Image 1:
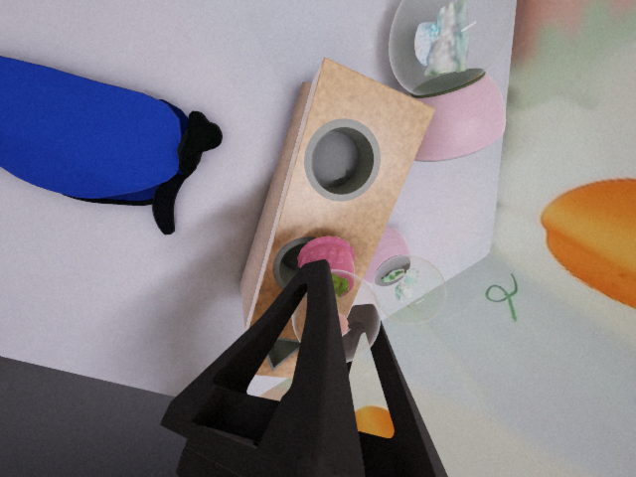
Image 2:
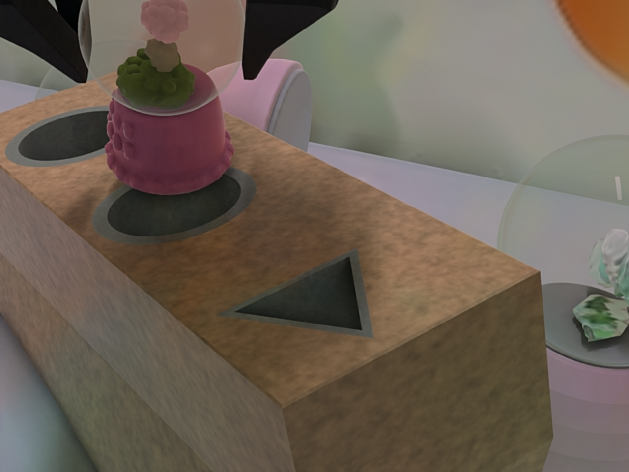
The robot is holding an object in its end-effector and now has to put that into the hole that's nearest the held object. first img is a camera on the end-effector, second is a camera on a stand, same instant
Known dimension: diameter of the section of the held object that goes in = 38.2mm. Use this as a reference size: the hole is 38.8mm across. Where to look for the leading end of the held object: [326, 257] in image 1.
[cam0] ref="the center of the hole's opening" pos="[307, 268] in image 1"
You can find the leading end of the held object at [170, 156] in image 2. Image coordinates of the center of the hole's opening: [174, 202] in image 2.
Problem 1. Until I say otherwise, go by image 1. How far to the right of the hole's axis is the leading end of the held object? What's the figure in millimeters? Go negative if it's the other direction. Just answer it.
15
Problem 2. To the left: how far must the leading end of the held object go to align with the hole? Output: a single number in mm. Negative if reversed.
15
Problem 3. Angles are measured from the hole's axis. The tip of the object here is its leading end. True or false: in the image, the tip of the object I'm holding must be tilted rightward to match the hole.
False
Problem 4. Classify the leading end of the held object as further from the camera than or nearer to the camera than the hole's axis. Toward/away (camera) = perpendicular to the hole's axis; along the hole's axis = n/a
Nearer
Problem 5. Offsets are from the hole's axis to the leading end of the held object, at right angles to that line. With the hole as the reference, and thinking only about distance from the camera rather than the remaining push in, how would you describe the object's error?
Closer to the camera than the target
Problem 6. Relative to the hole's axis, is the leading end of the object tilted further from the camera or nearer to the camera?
Nearer
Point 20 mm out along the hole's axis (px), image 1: [310, 283]
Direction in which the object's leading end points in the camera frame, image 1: [-0.09, -0.62, 0.78]
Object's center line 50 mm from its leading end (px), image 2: [161, 9]
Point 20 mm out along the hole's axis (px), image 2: [158, 138]
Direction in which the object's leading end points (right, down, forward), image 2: [-0.04, 0.74, 0.68]
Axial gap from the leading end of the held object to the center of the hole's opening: 7 mm
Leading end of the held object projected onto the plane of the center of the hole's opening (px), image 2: [175, 177]
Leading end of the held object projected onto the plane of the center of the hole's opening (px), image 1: [324, 252]
